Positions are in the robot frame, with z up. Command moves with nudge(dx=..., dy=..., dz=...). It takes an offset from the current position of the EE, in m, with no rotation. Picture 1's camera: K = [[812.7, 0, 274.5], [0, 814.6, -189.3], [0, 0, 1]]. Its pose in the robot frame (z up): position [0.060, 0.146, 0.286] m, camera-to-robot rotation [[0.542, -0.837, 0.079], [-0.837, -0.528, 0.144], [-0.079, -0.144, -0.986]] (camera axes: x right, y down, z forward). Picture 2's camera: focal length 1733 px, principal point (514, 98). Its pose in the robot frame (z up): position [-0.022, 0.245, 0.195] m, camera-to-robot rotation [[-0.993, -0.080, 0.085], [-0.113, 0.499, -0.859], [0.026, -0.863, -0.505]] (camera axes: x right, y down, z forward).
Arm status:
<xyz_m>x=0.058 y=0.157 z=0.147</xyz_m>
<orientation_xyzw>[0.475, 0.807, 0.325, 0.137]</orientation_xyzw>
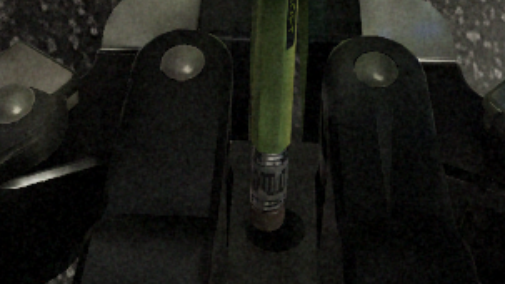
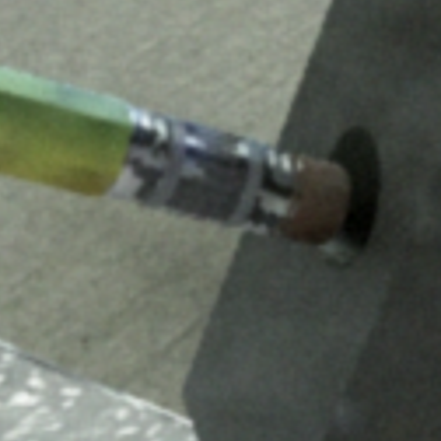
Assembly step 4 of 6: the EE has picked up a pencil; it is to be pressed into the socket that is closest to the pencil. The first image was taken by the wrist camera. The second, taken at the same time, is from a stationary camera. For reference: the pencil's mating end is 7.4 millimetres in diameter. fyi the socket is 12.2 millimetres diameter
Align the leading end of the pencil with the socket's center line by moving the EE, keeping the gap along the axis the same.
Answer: nudge(dx=0.001, dy=-0.002, dz=0.000)
